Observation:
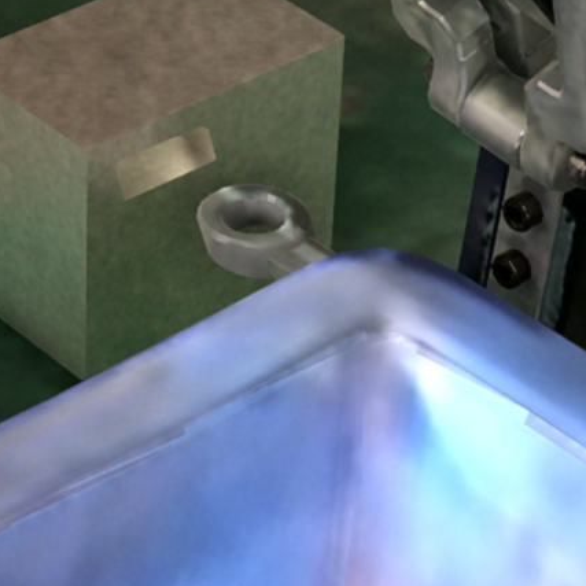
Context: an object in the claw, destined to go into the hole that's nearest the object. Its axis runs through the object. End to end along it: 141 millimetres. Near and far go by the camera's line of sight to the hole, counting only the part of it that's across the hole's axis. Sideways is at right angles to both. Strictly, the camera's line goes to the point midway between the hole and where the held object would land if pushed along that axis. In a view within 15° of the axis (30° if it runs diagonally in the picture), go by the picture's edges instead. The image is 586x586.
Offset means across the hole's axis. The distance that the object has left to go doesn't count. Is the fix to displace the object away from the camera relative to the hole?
No
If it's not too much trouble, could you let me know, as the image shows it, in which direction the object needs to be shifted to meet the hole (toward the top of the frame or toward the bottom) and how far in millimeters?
Toward the top of the frame, 0.9 mm
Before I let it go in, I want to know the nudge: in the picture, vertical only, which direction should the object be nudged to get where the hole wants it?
Up
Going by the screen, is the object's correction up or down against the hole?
The correction is up on the screen.
